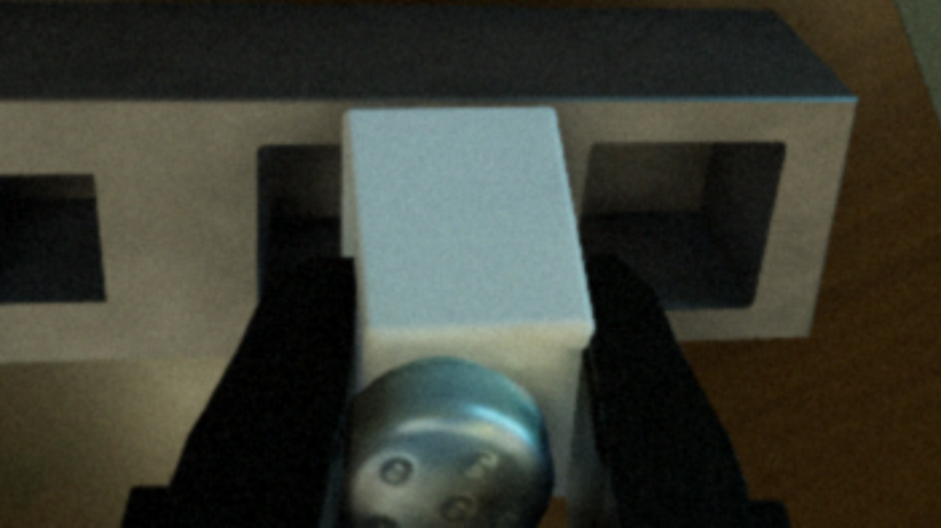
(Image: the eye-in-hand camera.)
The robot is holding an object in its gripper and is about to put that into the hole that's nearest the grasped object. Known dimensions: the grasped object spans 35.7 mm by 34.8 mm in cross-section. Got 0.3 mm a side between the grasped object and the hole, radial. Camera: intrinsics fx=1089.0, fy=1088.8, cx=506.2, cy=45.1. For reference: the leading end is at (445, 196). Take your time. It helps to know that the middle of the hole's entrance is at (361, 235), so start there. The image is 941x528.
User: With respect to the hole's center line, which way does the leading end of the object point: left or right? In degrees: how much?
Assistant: Right, 1°

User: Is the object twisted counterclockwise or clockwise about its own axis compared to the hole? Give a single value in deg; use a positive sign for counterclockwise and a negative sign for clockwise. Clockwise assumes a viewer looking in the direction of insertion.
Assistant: 1

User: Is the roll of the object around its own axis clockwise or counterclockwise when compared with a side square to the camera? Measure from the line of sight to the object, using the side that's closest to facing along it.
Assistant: Clockwise

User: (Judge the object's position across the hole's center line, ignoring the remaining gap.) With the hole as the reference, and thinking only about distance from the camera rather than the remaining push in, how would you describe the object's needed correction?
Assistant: Further from the camera

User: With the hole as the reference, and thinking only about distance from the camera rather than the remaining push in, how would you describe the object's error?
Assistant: Closer to the camera than the target

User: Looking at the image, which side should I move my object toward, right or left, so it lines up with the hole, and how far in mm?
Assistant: Left, 15 mm

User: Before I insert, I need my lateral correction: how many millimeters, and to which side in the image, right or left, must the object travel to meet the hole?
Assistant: 15 mm, left
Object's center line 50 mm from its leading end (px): (465, 399)
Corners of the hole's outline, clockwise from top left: (251, 144), (471, 143), (461, 316), (257, 322)
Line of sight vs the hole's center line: 33°
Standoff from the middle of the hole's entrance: 1 mm
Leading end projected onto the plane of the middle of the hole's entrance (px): (445, 193)
